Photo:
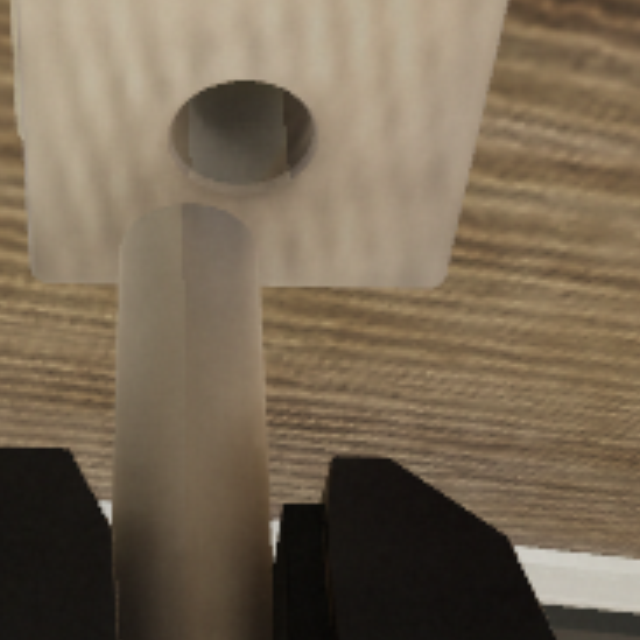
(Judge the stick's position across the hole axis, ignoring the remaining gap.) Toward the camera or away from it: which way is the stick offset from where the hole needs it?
Away
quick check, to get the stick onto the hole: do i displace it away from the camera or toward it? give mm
toward the camera, 4.9 mm
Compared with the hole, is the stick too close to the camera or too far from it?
Too far
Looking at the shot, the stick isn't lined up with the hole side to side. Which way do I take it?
Right
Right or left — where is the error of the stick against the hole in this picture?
Left
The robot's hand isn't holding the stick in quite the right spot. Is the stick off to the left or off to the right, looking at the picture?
It's off to the left.
